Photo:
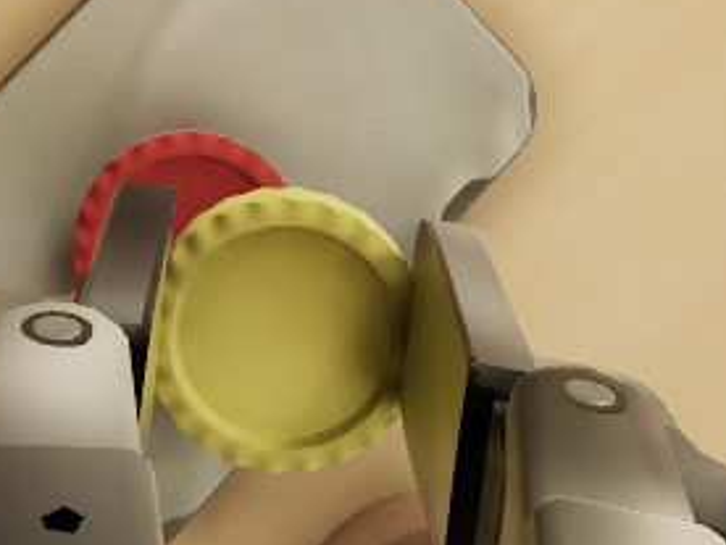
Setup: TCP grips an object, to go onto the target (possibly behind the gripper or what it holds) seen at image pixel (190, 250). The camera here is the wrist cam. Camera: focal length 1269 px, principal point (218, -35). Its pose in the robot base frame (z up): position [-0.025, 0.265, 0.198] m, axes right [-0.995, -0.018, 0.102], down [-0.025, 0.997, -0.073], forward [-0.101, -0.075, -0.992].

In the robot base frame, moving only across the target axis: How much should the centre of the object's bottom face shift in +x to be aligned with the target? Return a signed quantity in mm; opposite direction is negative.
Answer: +8.9

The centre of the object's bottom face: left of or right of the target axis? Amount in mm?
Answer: 8.9 mm right

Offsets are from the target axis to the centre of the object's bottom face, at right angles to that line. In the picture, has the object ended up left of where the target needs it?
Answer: No

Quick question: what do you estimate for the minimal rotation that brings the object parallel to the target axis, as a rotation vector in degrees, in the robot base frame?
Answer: [9, -7, 0]

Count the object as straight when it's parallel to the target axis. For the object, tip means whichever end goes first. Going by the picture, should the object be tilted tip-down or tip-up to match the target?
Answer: tip-down

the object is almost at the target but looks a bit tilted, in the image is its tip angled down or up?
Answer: its tip is angled up.

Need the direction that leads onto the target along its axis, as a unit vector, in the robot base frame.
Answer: [0.00, 0.00, -1.00]

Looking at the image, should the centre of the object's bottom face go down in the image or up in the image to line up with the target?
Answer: up

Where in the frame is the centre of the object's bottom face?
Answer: (283, 320)

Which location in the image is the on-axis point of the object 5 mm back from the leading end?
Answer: (284, 335)

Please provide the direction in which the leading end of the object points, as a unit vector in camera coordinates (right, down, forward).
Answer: [0.02, -0.08, 1.00]

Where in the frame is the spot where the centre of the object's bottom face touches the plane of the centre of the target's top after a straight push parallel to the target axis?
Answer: (255, 282)

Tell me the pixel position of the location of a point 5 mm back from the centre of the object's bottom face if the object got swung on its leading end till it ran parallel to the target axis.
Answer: (289, 329)
